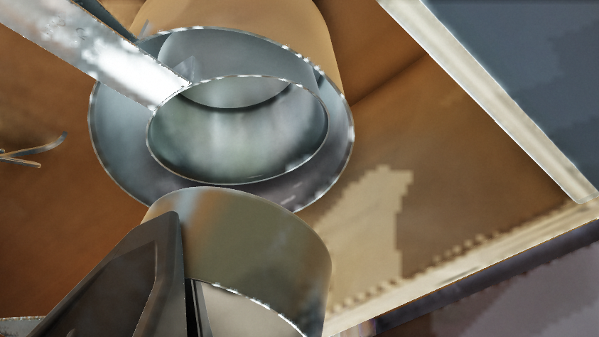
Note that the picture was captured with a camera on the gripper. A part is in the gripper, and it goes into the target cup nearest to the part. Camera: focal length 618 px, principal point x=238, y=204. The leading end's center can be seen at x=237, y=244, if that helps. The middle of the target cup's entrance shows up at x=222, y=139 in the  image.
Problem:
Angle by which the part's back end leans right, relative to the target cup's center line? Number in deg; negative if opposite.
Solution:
-13
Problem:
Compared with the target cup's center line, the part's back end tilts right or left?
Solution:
Left
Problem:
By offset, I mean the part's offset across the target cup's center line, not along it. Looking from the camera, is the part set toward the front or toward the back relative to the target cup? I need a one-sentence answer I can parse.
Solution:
It is set toward the back.
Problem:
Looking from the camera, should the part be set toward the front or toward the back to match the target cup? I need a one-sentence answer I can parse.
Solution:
It should be set toward the front.
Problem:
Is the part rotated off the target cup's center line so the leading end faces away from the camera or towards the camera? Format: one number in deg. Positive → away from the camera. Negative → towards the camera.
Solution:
-2
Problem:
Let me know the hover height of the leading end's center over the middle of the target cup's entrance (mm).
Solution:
40.0
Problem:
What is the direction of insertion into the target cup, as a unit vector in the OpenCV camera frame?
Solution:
[0.02, -0.77, 0.64]
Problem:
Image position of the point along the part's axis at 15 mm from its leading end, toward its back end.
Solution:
x=223, y=289
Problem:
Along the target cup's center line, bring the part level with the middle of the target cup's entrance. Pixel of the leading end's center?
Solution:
x=240, y=144
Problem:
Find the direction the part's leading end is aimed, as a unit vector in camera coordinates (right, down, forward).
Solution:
[0.25, -0.76, 0.60]
